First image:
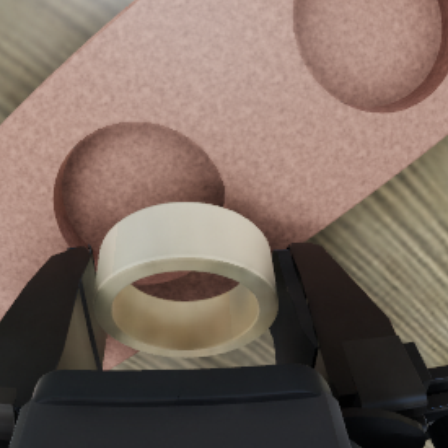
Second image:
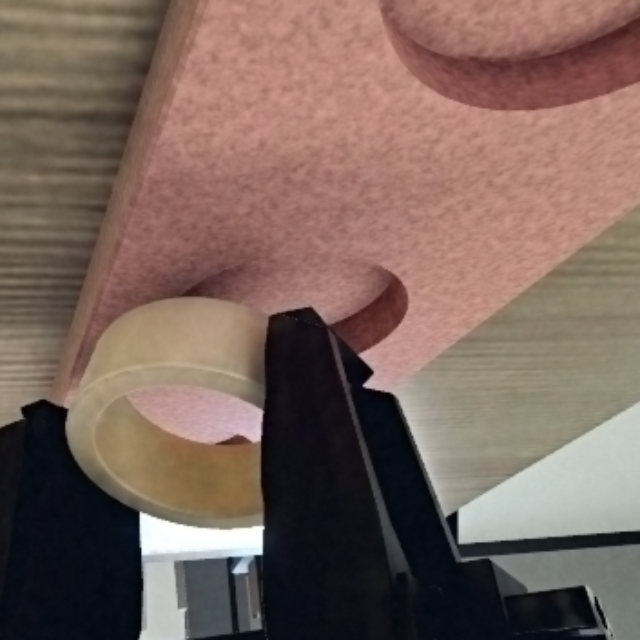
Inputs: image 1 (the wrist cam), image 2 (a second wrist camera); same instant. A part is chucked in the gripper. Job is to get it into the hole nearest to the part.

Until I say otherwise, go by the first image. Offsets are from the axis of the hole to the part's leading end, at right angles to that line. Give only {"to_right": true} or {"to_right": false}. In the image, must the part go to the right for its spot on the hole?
{"to_right": false}
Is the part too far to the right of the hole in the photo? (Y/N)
Y
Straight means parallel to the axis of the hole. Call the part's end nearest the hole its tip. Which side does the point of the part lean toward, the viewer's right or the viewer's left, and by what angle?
The viewer's left, 5°
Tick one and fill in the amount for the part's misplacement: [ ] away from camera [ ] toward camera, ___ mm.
Away from camera, 7.0 mm
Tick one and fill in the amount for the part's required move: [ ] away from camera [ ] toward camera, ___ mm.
Toward camera, 7.0 mm
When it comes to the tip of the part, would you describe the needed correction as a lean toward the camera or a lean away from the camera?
Away
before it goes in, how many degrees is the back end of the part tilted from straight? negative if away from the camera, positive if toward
-22°
